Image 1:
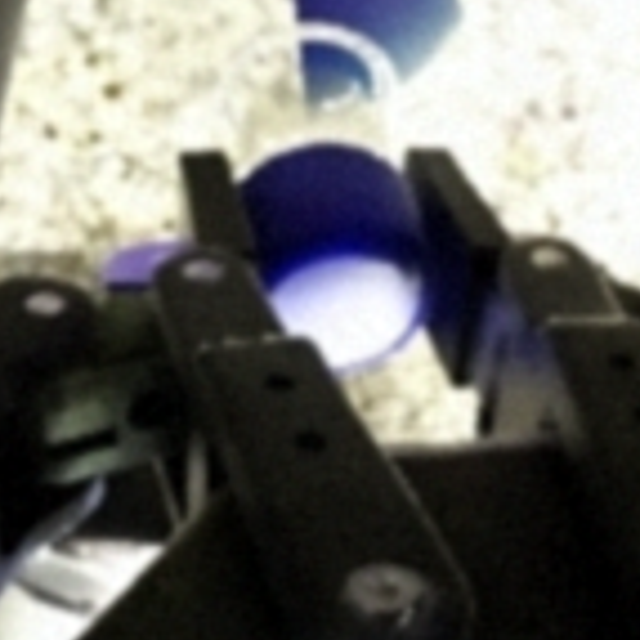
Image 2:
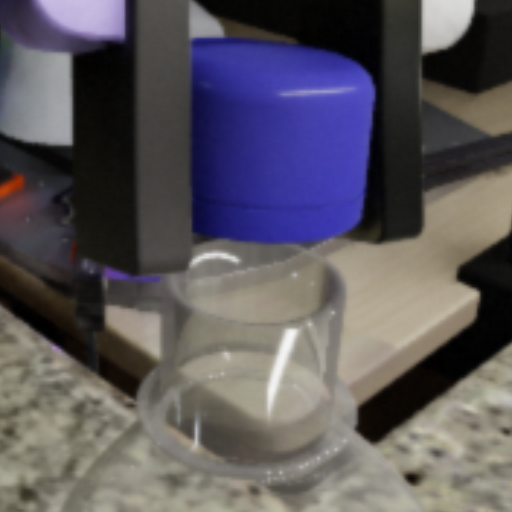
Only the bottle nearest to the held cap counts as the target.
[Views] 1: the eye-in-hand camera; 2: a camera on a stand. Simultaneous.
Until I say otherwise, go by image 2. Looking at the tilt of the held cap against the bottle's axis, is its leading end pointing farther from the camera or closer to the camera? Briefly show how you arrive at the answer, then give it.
If it were straight, the held cap would be seen about 65° from end-on
It's seen about 72° from end-on
Its rear end leans 72 - 65 = 7° farther from the camera, so its leading end points closer to the camera
Final answer: Closer

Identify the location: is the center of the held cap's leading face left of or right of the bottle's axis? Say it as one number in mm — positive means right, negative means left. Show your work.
Leading end at (248, 203), bottle at (254, 280)
Gap along the axis ≈ 10.7 mm
Pushed straight on, it lands at (243, 273)
Its miss has a component of 11.6 px left
Scale that way ≈ 7.34 px/mm
Offset = 11.6 / 7.34 = 1.6 mm
Final answer: -1.6

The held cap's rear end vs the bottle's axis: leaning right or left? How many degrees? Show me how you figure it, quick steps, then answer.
Leading end at (248, 203)
10 mm back along its center line: (256, 129)
If it were straight, that would be at (254, 131)
The difference has a component of 1.7 px right
At about 7.79 px/mm, that's 1.7 / 7.79 = 0.2 mm
Its rear end leans asin(0.2 / 10) = 1° that way, so its leading end points left
Final answer: Right, 1 degree

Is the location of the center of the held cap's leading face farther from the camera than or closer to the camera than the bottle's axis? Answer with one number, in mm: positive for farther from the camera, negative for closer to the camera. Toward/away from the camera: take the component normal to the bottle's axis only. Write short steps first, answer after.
Image 2: leading end at (248, 203), bottle at (254, 280)
Image 1: leading end at (317, 221), bottle at (314, 183)
Let g be the gap along the axis, d the offset away from image 2's camera, and s the offset to the right in image 2
s ≈ -1.6 mm
In image 2 it looks 10.0 mm out along the axis: 0.87 g + 0.5 d = 10.0
In image 1 it looks 5.7 mm out along the axis: 0.69 g - 0.55 d + 0.47 s = 5.7
Solving: g = 10.6 mm, d = 1.6 mm
Final answer: 1.6
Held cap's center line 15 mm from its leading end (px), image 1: (333, 289)
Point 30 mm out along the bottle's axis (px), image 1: (328, 329)
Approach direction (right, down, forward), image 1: [0.04, -0.66, 0.75]
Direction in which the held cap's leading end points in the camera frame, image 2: [-0.16, 0.94, 0.31]
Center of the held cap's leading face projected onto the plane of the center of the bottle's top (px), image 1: (312, 173)

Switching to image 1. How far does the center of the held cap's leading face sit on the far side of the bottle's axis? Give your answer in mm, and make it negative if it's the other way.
-2.2

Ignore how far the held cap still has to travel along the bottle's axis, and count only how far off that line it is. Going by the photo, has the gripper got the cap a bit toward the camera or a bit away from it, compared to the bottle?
A bit toward the camera, 2.2 mm.
